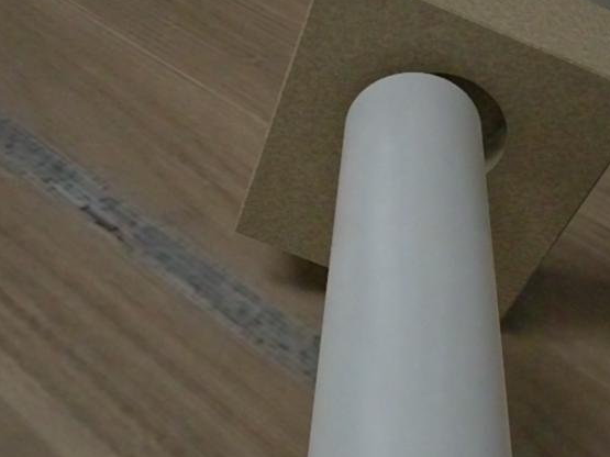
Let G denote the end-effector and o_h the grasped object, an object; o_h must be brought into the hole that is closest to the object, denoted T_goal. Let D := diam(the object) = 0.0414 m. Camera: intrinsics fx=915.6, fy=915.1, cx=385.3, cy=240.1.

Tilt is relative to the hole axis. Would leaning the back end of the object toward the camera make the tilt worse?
Yes
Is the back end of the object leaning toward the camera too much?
Yes
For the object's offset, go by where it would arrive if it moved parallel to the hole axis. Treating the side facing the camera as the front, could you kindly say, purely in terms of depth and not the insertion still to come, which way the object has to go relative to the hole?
Toward the back
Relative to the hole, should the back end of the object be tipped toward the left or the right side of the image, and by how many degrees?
Toward the left side, 7.8 degrees
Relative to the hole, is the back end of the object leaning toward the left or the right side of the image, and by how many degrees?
Toward the right side, 7.8 degrees
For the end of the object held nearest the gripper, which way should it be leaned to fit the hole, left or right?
left
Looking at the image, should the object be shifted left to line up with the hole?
No
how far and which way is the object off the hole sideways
8 mm left
